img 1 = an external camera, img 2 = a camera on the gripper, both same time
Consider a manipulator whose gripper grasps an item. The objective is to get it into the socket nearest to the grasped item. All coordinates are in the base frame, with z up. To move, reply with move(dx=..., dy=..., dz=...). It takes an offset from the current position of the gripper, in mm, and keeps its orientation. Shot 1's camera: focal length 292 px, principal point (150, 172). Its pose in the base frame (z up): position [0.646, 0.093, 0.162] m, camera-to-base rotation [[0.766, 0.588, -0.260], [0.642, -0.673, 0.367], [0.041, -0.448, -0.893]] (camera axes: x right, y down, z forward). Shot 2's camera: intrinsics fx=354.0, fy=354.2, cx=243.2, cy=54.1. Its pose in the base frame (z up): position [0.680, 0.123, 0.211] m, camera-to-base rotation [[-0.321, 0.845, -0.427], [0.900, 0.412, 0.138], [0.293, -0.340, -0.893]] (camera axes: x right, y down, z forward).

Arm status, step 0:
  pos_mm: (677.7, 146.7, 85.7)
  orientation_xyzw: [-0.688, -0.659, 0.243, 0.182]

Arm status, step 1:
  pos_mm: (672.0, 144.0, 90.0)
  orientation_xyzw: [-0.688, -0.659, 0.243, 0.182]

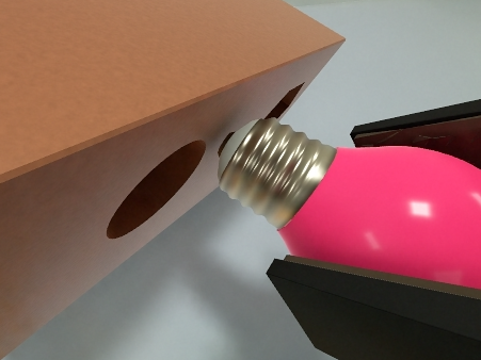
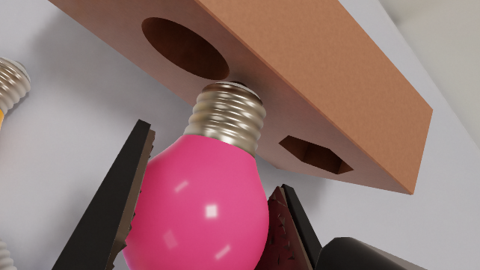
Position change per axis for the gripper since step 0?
(-5.7, -2.7, 4.3)
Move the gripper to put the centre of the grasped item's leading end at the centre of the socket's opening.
move(dx=-5.0, dy=-22.5, dz=-4.2)
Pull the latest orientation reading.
[-0.688, -0.659, 0.243, 0.182]
